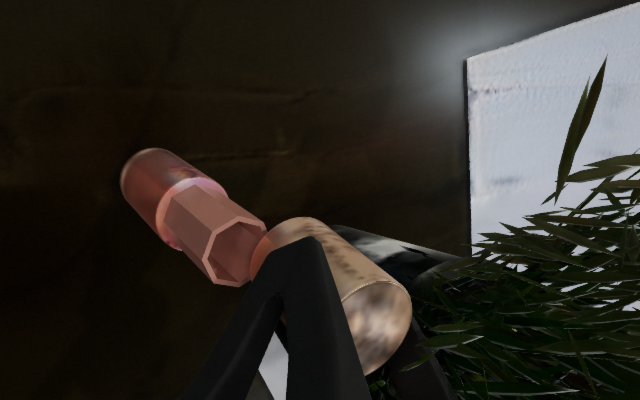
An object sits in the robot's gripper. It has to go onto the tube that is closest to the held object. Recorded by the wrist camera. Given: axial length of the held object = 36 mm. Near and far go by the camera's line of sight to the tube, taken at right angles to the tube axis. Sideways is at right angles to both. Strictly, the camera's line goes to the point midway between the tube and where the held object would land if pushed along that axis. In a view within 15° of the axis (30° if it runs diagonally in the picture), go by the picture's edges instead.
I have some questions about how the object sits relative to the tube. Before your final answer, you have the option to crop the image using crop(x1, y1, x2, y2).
crop(140, 130, 410, 400)
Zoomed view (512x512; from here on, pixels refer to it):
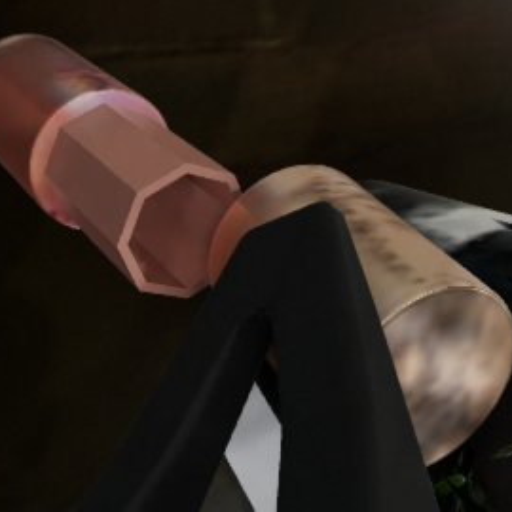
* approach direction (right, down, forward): [-0.55, -0.29, 0.79]
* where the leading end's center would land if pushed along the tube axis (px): [267, 228]
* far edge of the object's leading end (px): [341, 287]
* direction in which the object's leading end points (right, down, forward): [-0.50, -0.36, 0.79]

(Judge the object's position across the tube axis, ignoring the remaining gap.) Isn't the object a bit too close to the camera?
No

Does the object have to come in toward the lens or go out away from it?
in
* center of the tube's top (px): [187, 231]

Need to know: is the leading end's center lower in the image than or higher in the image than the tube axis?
higher

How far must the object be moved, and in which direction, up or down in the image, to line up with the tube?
7.5 mm down

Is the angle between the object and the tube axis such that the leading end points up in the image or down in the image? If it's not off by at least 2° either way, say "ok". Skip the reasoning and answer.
up

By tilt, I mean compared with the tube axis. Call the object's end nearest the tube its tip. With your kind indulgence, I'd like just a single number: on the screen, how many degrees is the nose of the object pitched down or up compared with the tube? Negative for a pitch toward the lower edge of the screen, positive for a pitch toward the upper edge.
+5.2°
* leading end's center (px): [290, 245]
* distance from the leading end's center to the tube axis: 13.2 mm
